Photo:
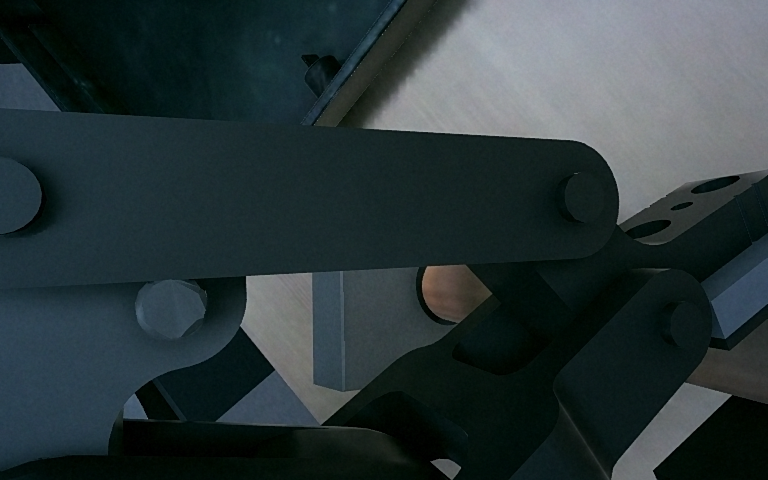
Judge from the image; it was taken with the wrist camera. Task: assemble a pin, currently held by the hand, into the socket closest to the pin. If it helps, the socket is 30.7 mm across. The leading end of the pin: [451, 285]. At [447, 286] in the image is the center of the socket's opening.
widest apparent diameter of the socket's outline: 77 px
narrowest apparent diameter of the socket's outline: 60 px
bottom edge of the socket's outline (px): [451, 325]
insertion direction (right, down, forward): [-0.51, 0.14, 0.85]
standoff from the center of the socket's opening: 4.7 mm
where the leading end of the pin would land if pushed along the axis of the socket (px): [444, 286]
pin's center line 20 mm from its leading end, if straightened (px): [487, 281]
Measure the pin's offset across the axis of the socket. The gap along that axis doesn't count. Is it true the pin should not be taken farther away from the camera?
No
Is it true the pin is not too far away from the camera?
Yes
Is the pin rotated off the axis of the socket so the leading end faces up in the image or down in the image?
up
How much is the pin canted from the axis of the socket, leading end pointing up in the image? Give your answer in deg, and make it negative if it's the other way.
6
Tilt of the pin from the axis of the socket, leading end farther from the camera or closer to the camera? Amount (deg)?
farther, 12°
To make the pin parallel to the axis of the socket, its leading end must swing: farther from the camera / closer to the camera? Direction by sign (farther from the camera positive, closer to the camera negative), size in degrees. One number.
-12
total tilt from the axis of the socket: 13°
